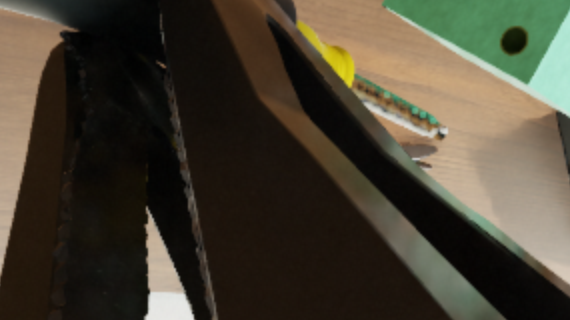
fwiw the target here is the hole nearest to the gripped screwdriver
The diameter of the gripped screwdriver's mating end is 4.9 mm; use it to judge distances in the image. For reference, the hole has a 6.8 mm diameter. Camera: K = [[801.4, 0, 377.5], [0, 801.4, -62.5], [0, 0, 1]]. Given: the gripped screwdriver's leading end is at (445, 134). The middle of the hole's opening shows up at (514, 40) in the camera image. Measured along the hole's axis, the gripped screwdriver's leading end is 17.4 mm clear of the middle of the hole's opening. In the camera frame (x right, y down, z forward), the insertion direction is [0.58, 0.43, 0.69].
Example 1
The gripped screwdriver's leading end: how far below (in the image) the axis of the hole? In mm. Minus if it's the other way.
26.9

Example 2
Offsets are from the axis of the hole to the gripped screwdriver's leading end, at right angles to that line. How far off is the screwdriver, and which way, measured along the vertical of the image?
26.9 mm toward the bottom

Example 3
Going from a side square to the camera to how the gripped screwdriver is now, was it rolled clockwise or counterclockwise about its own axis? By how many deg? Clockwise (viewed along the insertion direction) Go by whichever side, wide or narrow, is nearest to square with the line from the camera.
Can't tell exactly from this view: somewhere between 20.0° clockwise and 8.0° counterclockwise. A closer look or another angle would help.

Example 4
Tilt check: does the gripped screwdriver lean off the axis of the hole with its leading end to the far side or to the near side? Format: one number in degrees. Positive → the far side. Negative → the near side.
7.1

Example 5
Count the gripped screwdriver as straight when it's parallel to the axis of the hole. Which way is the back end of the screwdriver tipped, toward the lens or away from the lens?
Toward the lens

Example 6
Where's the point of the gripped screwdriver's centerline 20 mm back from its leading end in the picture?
(403, 112)

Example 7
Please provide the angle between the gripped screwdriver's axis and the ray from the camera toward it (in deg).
28.0

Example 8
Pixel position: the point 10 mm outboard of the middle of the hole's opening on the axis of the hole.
(494, 26)

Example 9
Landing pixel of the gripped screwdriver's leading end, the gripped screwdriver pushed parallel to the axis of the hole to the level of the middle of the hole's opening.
(484, 153)

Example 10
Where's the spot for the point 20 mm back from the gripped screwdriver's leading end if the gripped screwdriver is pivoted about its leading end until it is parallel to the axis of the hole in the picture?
(393, 109)
